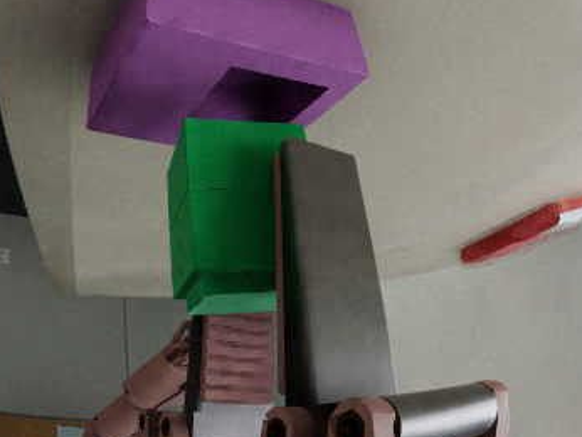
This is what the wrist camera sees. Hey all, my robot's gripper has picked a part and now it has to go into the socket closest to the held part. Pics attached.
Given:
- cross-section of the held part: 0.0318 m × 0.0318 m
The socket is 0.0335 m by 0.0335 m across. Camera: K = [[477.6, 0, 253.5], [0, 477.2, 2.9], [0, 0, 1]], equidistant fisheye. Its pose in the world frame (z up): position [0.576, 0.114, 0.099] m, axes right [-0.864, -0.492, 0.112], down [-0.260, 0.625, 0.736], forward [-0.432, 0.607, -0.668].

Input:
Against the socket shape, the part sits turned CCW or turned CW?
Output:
CCW
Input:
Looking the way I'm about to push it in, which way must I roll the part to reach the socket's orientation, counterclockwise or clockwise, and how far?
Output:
Clockwise, 13°.
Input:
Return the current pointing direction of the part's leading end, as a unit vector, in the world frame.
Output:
[-0.02, 0.07, -1.00]
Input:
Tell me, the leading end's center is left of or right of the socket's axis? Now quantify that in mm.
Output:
8 mm left
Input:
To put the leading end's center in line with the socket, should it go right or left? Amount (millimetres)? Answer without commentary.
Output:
8 mm right
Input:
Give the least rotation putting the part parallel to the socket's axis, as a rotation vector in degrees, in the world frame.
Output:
[-4, -1, 0]
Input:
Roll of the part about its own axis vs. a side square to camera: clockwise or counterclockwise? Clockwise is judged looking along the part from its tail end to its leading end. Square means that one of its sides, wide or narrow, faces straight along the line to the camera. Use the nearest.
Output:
clockwise
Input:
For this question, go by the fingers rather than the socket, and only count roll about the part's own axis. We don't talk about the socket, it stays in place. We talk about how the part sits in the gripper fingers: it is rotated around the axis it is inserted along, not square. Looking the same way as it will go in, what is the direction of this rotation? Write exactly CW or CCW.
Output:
CCW
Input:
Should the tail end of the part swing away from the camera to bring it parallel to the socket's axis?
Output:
yes
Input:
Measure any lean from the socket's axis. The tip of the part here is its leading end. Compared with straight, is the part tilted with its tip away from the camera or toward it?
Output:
It's tilted with its tip away from the camera.
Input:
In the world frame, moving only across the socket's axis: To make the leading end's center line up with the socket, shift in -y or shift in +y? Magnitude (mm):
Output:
0 mm
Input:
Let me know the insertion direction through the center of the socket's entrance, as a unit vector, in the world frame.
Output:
[0.00, 0.00, -1.00]
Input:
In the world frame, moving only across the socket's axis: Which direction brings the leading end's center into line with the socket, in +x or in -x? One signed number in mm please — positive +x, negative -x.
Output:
-10
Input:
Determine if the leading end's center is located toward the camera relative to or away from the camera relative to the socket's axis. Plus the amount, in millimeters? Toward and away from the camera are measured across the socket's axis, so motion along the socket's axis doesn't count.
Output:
5 mm toward
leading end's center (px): x=231, y=151
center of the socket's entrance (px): x=254, y=106
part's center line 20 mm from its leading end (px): x=239, y=217
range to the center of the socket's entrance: 14.7 cm
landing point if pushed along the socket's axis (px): x=226, y=100
